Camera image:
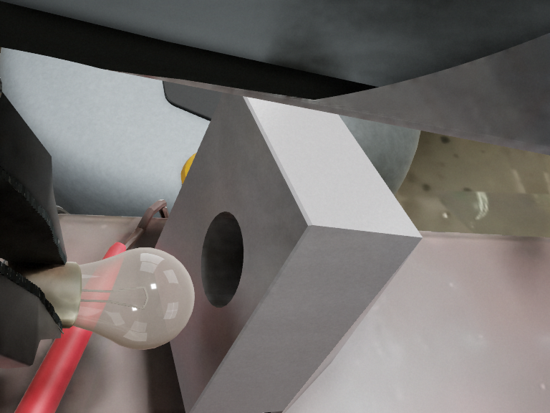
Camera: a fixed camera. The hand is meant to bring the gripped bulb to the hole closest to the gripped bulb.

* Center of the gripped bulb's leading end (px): (190, 299)
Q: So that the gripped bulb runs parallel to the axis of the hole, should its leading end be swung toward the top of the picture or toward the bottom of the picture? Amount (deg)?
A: 1° up
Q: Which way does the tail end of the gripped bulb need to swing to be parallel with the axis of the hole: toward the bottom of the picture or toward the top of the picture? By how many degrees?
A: 1° down
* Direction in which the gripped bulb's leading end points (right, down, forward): [0.86, 0.12, 0.50]
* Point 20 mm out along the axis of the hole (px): (149, 254)
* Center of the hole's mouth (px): (220, 259)
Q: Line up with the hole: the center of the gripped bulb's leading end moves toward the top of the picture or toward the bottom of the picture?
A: Up
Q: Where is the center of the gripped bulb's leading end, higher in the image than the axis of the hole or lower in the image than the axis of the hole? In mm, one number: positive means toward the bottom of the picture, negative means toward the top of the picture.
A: 11.0
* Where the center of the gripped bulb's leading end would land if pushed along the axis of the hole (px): (216, 300)
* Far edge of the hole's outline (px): (201, 259)
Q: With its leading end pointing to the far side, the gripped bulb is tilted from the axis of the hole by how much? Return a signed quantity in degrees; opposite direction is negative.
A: -1
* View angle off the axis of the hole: 64°
